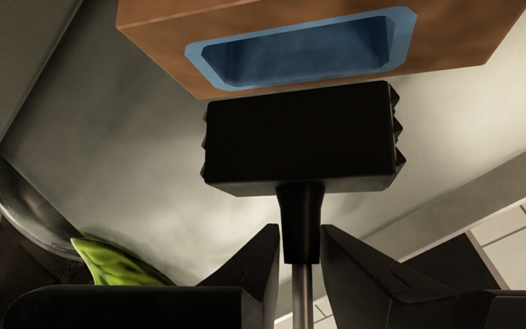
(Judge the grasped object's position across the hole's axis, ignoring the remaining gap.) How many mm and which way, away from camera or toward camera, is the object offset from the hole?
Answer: 2 mm away from the camera.
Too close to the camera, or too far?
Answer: Too far.
